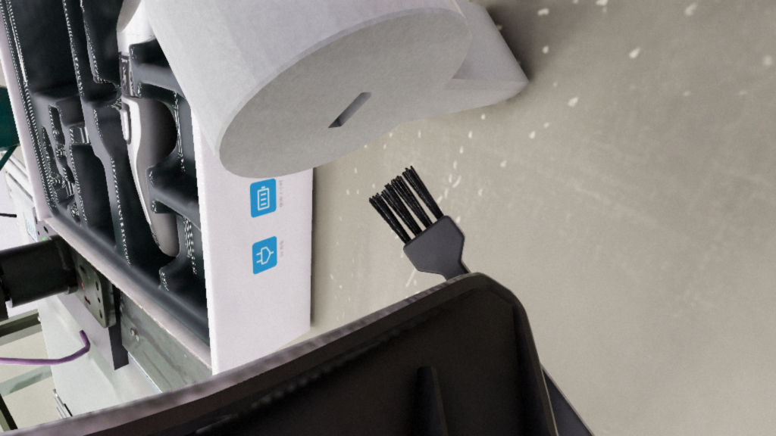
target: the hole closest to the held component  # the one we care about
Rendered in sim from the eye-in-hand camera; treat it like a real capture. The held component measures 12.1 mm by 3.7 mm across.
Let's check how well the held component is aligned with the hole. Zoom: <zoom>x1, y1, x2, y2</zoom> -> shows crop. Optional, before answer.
<zoom>220, 40, 540, 360</zoom>
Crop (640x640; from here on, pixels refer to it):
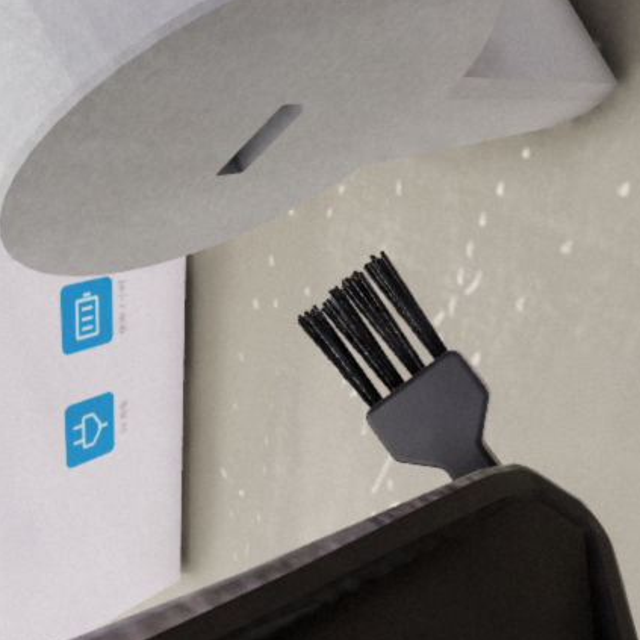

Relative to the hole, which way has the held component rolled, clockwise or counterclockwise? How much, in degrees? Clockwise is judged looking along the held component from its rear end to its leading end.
clockwise, 28 degrees

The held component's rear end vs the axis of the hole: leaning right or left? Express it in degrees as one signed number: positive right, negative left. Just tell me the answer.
8

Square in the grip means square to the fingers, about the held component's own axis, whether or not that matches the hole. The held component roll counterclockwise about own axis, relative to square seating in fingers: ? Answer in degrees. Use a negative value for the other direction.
-25

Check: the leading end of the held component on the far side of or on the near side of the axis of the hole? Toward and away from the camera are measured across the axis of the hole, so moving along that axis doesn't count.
far side

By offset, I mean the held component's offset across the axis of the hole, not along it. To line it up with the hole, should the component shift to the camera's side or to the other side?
the camera's side

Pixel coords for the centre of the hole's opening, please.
(261, 140)

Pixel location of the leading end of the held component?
(337, 282)

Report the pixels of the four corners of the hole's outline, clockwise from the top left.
(281, 104), (311, 103), (243, 172), (214, 176)

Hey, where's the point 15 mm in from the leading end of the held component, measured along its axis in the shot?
(421, 396)

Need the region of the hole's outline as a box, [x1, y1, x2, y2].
[214, 103, 311, 176]

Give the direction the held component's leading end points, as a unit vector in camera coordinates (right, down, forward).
[-0.58, -0.80, 0.12]

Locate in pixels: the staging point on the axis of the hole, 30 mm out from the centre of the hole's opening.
(397, 392)

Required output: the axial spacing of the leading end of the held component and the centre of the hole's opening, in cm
1.66 cm

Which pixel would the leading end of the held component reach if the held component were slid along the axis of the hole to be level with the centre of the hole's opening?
(265, 148)

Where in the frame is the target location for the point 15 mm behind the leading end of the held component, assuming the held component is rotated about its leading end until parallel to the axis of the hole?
(404, 407)
